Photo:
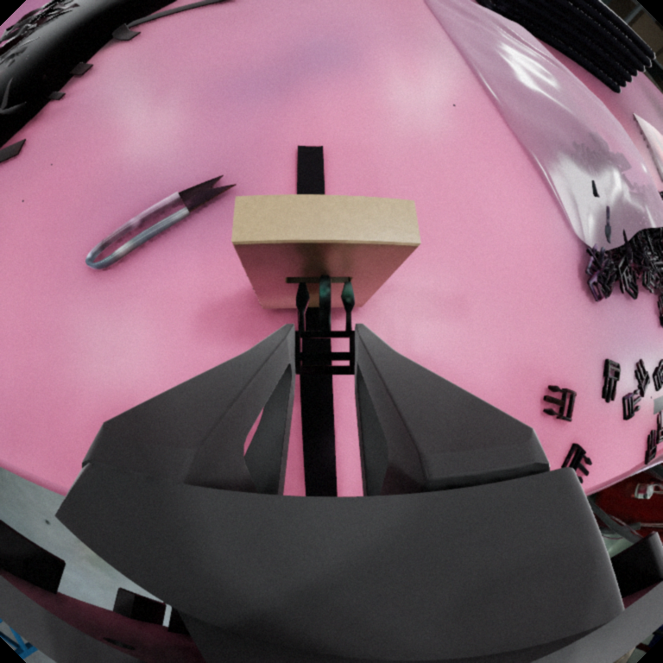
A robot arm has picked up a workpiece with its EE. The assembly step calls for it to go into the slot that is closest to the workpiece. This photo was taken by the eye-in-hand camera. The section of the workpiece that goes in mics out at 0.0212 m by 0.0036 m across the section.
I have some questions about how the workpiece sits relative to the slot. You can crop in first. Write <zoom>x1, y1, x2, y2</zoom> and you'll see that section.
<zoom>210, 200, 400, 390</zoom>
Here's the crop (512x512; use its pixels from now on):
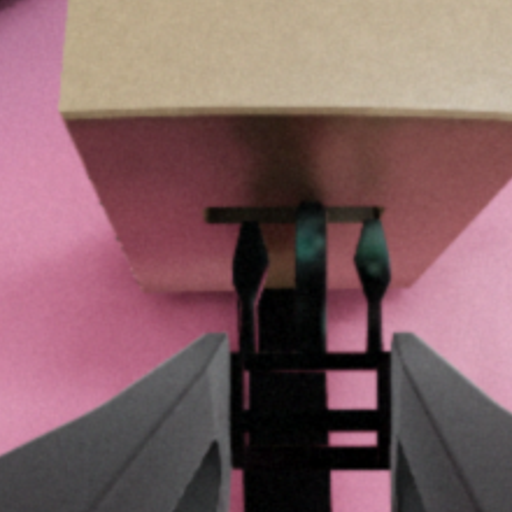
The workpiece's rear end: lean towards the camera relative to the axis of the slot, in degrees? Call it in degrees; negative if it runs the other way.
-3
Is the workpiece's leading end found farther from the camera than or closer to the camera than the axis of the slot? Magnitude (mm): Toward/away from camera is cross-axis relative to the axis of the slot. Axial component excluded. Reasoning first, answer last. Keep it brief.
Leading end at (311, 204), slot at (293, 214)
Gap along the axis ≈ 0.2 mm
Pushed straight in, it lands at (311, 202)
Its miss has a component of 11.6 px closer to the camera
Scale that way ≈ 2.24 px/mm
Offset = 11.6 / 2.24 = 5.2 mm
Final answer: 5.2 mm closer
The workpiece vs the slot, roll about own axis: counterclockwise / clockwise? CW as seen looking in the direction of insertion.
counterclockwise
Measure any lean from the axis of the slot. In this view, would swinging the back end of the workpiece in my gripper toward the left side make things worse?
Yes
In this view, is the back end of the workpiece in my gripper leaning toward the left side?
Yes
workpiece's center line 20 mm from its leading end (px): (311, 351)
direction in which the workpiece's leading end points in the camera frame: [0.00, -1.00, 0.08]
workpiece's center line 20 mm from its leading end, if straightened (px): (316, 350)
